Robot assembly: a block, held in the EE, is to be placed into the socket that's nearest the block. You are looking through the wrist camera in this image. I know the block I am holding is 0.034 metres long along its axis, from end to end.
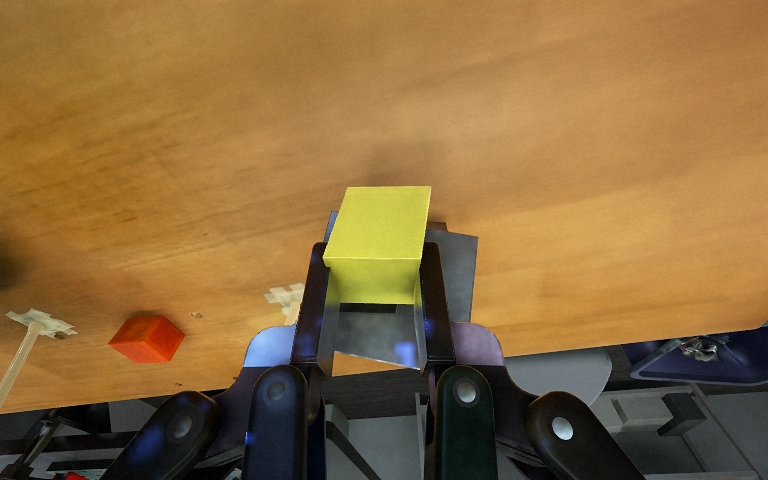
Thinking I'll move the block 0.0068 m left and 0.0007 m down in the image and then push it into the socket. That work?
No. Swing the block's tail end 15° down in the image, pivoting on its leading end. Then make that move, and push it straight in.
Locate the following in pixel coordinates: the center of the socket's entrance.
(367, 276)
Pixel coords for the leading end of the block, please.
(383, 270)
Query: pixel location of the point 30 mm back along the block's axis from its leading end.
(381, 226)
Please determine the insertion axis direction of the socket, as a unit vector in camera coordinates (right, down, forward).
[0.00, 0.31, 0.95]
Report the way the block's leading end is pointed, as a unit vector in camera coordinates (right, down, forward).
[0.03, 0.56, 0.83]
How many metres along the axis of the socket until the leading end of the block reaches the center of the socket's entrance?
Can't tell exactly from nearly end-on: about 0.0040 to 0.0170 m. A look from the side would settle it.
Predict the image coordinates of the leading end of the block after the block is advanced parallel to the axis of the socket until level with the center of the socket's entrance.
(383, 274)
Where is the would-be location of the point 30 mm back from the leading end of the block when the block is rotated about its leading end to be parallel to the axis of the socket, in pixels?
(383, 249)
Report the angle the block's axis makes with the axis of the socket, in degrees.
16°
